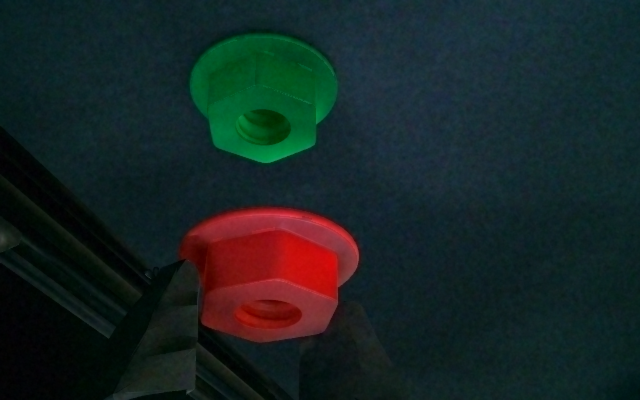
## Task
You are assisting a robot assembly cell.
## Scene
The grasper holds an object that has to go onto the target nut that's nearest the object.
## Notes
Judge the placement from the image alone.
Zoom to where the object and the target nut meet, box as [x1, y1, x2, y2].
[60, 20, 440, 400]
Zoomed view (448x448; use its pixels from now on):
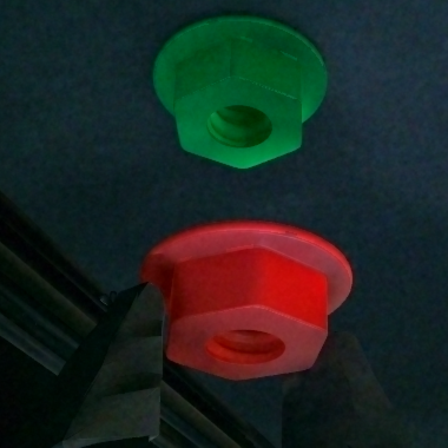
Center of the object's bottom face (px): (247, 276)
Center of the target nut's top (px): (238, 127)
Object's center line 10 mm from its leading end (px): (245, 331)
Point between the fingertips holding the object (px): (232, 314)
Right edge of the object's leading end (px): (351, 279)
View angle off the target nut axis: 49.4°
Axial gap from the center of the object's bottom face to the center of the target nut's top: 3.4 cm
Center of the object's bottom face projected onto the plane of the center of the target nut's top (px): (250, 117)
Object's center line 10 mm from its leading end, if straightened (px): (246, 331)
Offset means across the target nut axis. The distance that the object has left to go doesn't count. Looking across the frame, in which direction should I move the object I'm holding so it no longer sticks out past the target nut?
To the left.
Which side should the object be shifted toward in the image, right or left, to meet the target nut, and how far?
Left, 2 mm
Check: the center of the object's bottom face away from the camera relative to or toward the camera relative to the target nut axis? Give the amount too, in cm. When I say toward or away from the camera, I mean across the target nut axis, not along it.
Toward, 0.3 cm
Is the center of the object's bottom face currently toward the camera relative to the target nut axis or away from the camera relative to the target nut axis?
Toward
